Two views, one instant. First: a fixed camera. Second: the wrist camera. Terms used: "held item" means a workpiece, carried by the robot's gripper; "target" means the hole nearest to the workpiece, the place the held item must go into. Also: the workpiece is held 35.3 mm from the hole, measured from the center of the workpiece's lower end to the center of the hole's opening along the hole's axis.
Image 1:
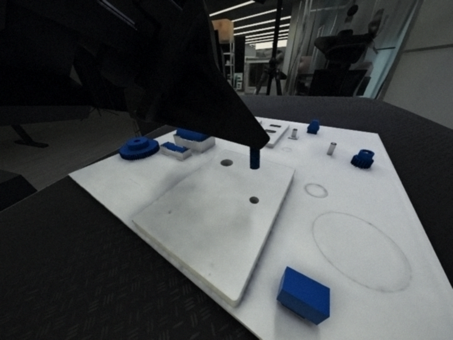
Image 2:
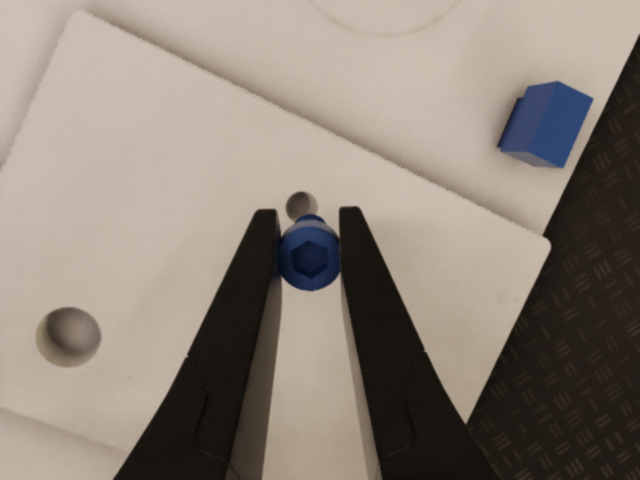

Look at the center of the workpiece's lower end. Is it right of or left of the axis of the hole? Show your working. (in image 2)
Leading end at (310, 231), hole at (301, 207)
Gap along the axis ≈ 35.3 mm
Pushed straight in, it lands at (290, 215)
Its miss has a component of 11.8 px left
Scale that way ≈ 3.52 px/mm
Offset = 11.8 / 3.52 = 3.4 mm
Answer: Left
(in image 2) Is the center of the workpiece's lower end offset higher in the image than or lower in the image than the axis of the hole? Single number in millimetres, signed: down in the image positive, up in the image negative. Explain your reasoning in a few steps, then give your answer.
Leading end at (310, 231), hole at (301, 207)
Gap along the axis ≈ 35.3 mm
Pushed straight in, it lands at (290, 215)
Its miss has a component of 8.1 px down in the image
Scale that way ≈ 3.54 px/mm
Offset = 8.1 / 3.54 = 2.3 mm
Answer: 2.3
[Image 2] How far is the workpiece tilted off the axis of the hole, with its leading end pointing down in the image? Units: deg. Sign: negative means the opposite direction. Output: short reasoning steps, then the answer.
Leading end at (310, 231)
20 mm back along its center line: (309, 250)
If it were straight, that would be at (326, 243)
The difference has a component of 7.2 px down in the image
At about 4.88 px/mm, that's 7.2 / 4.88 = 1.5 mm
Its tail end leans asin(1.5 / 20) = 4° that way, so its leading end points up in the image
Answer: -4
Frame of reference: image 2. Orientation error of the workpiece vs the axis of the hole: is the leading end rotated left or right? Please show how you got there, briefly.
Leading end at (310, 231)
20 mm back along its center line: (309, 250)
If it were straight, that would be at (326, 243)
The difference has a component of 15.9 px left
At about 4.86 px/mm, that's 15.9 / 4.86 = 3.3 mm
Its tail end leans asin(3.3 / 20) = 9° that way, so its leading end points right
Answer: Right
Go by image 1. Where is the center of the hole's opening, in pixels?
(254, 200)
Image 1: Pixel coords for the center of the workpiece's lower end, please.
(254, 167)
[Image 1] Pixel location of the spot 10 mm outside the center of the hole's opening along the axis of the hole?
(255, 192)
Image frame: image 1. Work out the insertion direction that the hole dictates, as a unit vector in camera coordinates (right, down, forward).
[0.03, 0.82, 0.58]
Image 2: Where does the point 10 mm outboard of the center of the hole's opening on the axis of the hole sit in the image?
(307, 210)
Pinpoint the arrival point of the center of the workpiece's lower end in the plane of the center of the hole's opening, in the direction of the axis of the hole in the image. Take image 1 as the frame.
(251, 197)
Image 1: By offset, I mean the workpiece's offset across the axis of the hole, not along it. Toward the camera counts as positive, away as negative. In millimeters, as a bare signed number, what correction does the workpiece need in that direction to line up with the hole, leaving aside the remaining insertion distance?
3.1
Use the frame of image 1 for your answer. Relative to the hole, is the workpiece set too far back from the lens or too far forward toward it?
Too far back from the lens, 3.1 mm.
